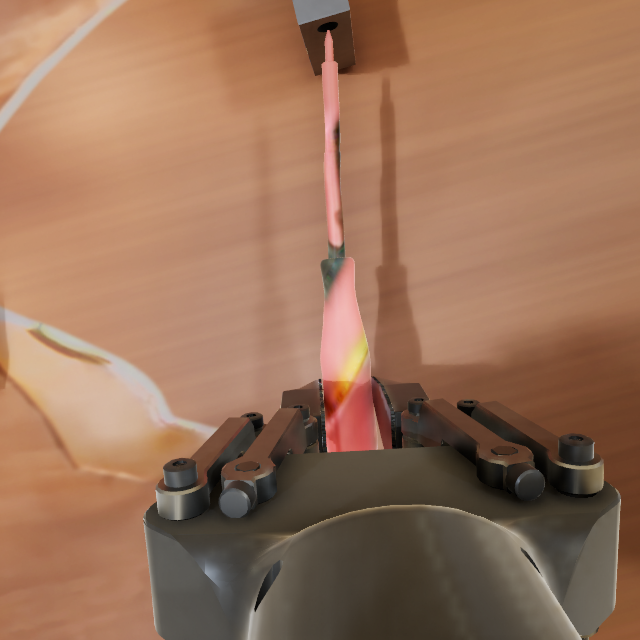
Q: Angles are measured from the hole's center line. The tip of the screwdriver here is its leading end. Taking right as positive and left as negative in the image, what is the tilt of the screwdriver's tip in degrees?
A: 10°
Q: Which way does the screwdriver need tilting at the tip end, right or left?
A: Left
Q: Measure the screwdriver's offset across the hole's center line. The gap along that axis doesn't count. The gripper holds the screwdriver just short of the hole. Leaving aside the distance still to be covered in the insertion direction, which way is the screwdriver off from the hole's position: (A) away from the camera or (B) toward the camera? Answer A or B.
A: B
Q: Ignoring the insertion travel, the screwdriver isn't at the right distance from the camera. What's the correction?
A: Move it farther from the camera.
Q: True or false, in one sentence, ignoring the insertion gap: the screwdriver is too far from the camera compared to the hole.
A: False, it is not too far from the camera.
